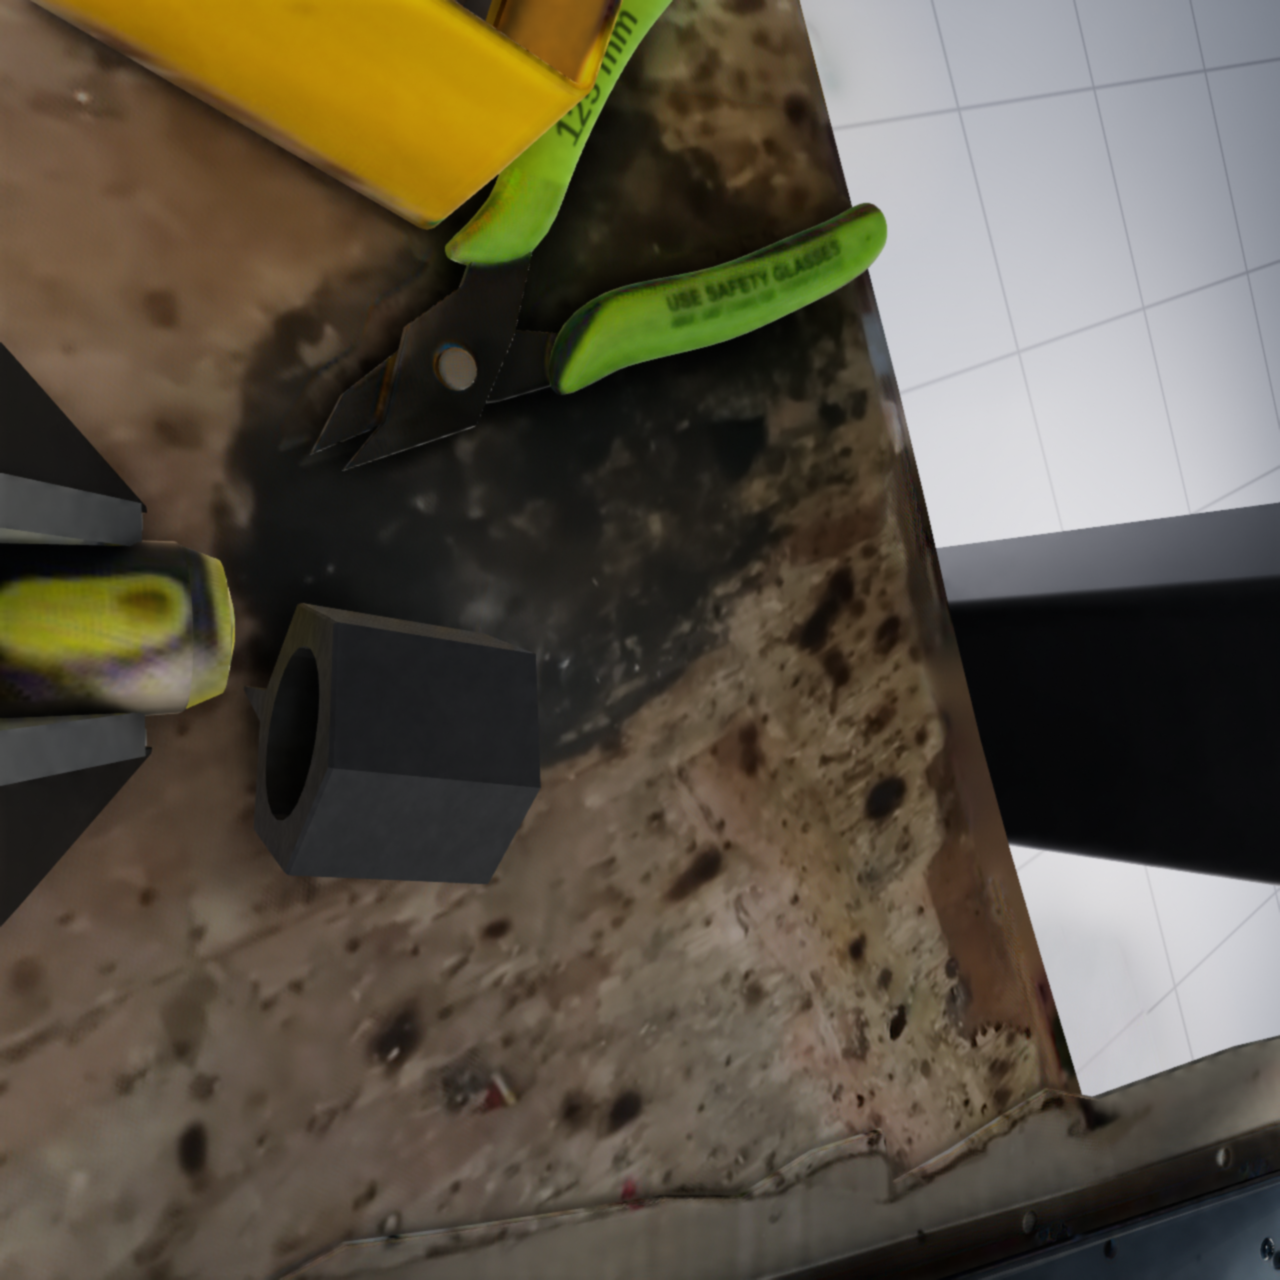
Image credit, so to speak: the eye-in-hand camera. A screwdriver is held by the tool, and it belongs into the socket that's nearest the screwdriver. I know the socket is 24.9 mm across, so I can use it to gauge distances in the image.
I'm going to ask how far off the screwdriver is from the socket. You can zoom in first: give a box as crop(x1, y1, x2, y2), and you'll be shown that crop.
crop(0, 310, 650, 960)
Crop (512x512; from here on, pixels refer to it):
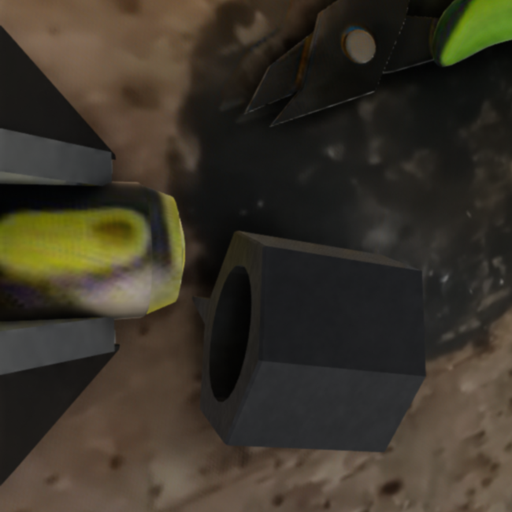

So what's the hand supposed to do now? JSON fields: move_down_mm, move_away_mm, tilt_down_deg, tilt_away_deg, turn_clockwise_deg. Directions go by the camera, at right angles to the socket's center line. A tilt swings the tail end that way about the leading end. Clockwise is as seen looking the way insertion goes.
{"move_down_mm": 13.7, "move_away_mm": -3.5, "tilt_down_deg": -10, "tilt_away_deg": -2, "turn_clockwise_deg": 0}

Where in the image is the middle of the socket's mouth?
(229, 332)

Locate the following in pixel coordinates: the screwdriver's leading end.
(181, 249)

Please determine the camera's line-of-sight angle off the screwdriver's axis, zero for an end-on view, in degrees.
80°

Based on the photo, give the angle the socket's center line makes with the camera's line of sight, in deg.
75°

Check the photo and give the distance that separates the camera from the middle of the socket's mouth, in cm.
17.2 cm

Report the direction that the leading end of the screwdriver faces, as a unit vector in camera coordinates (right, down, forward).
[0.87, -0.03, 0.49]

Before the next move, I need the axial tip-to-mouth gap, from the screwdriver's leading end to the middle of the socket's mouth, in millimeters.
9.8 mm

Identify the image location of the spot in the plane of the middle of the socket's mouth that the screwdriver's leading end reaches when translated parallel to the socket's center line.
(235, 257)

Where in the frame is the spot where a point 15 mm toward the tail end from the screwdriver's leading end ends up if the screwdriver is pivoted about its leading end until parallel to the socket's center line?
(91, 235)

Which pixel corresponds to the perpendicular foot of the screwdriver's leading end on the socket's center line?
(173, 326)

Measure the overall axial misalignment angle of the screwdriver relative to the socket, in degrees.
10°

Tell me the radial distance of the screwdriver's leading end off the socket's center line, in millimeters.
14.2 mm
